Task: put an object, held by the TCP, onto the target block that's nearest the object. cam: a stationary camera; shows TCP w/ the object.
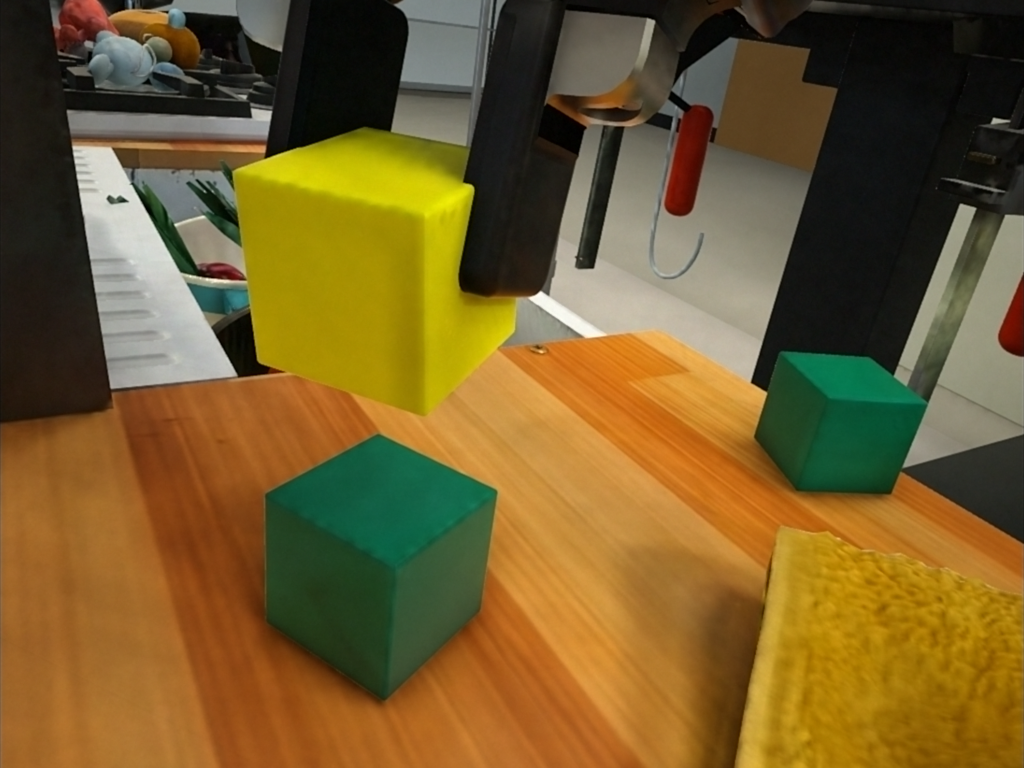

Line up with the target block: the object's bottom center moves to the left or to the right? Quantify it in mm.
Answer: 1 mm right
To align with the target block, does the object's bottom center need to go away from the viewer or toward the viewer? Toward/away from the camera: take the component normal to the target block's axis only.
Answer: away
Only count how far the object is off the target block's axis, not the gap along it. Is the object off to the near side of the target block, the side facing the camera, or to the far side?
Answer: near
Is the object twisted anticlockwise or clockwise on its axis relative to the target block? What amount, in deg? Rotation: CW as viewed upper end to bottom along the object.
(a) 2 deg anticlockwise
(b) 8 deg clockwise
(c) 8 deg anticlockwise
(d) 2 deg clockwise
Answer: c
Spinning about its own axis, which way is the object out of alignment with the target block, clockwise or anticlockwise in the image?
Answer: It's out anticlockwise.
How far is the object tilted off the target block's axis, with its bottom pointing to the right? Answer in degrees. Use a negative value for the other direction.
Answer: 5
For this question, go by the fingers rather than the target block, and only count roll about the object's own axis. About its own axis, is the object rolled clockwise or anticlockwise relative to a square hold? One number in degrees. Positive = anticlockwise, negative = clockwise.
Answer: 2
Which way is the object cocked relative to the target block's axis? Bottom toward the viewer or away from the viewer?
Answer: away
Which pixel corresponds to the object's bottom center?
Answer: x=392, y=347
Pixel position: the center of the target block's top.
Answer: x=385, y=490
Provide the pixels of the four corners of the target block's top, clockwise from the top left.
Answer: x=261, y=492, x=378, y=430, x=501, y=489, x=395, y=569
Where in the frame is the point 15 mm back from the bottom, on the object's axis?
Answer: x=390, y=258
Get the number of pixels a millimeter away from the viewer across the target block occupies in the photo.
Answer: 3.3
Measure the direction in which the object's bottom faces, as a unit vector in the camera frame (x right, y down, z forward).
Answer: [-0.06, 0.85, 0.53]
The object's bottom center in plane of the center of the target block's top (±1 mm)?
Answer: no
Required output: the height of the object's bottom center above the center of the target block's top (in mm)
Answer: 28
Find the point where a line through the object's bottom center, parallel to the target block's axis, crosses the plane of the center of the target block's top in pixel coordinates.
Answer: x=382, y=496
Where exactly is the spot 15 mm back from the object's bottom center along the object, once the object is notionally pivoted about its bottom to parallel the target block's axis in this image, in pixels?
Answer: x=399, y=255
